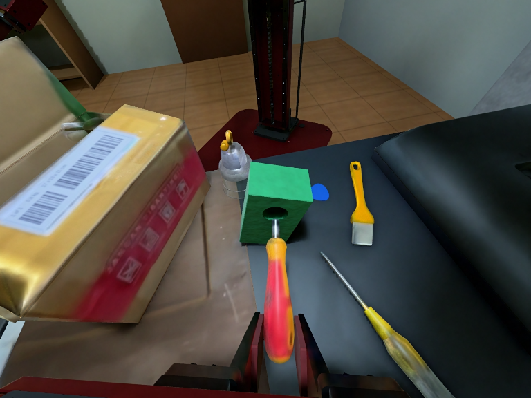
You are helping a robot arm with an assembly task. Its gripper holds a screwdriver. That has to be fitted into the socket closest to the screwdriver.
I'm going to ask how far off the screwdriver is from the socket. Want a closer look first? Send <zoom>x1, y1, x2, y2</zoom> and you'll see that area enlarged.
<zoom>200, 170, 330, 300</zoom>
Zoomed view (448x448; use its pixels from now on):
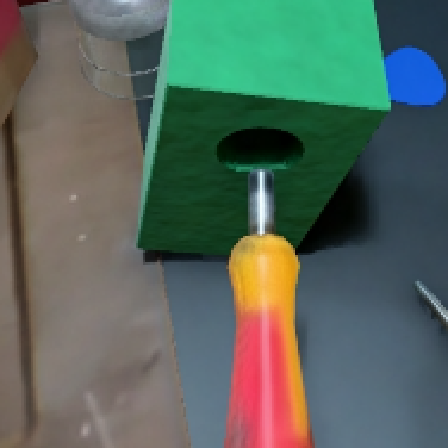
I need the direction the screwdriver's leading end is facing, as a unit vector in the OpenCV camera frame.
[-0.01, -0.92, 0.39]
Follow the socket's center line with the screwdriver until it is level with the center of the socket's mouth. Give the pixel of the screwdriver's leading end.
(260, 147)
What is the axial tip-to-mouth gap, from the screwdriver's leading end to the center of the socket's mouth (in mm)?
7 mm
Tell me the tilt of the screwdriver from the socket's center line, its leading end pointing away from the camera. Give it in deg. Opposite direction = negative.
-13
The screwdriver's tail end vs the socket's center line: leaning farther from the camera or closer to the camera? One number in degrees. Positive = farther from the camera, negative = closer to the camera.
13
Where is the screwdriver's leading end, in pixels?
(260, 171)
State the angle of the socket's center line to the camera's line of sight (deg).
59 degrees
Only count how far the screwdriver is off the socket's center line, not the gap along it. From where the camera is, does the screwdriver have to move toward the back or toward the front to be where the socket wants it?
back
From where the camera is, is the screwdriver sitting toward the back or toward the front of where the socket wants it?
front
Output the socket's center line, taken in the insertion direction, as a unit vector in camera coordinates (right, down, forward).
[0.01, -0.81, 0.58]
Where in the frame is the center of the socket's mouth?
(259, 152)
